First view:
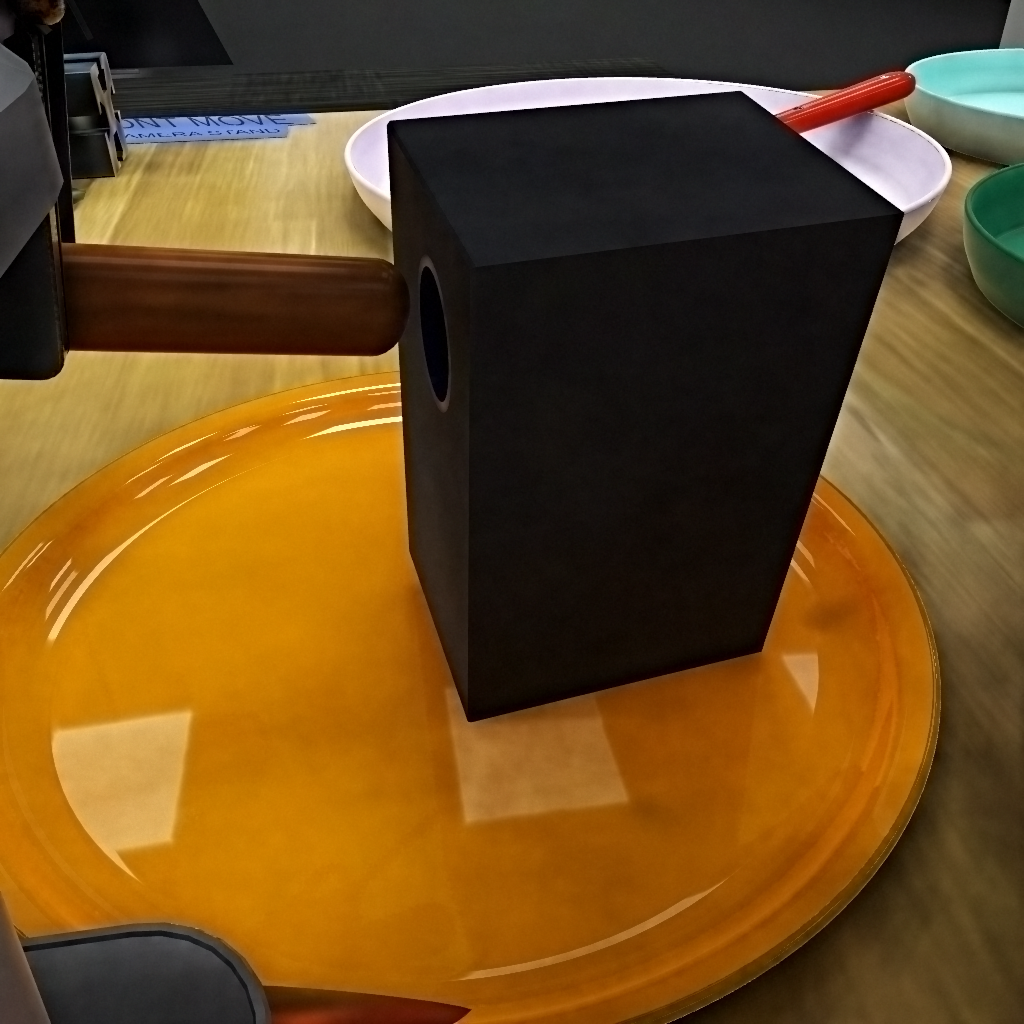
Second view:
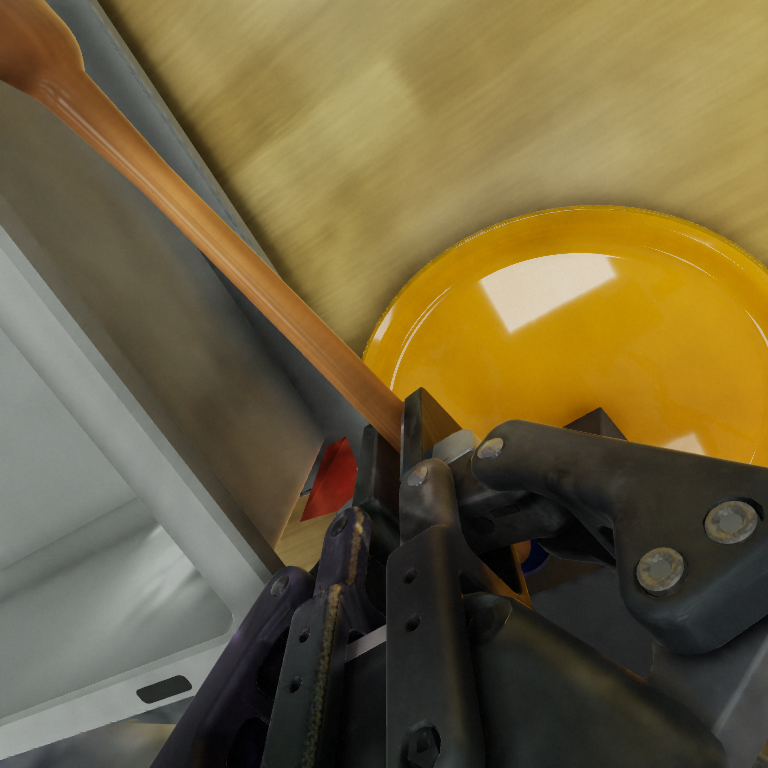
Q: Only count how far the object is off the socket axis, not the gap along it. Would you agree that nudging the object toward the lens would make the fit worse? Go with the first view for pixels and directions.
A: Yes
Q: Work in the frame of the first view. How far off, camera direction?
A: 3 mm too close to the camera.
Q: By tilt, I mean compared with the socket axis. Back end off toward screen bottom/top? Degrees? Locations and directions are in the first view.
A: Toward screen top, 10°
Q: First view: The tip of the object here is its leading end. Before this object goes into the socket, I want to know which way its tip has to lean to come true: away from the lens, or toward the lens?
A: Toward the lens
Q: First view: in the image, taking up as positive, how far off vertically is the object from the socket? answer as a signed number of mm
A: +4 mm
